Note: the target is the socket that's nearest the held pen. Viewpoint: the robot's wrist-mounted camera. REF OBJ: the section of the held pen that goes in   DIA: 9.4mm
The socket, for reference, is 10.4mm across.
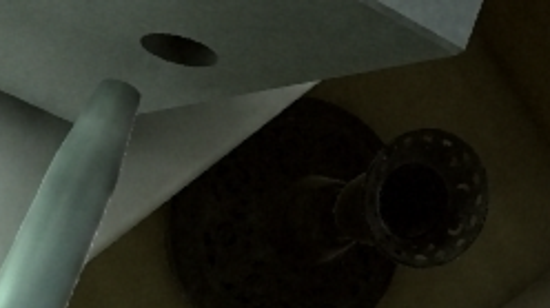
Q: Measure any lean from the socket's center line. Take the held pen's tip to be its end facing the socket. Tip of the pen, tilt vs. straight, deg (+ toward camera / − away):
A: -9°

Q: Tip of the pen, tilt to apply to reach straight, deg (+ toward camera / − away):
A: 9°

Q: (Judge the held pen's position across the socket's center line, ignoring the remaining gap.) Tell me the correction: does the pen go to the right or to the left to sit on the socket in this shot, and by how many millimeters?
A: To the right, 5.6 millimeters

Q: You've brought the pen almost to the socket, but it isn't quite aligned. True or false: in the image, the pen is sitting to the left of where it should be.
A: True

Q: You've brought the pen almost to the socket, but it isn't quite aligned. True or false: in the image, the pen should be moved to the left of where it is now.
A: False

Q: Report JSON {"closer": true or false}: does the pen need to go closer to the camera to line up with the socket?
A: {"closer": true}

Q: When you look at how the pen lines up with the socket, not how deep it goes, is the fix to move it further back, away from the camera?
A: No

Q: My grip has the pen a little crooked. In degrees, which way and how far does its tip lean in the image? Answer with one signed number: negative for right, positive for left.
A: -5°
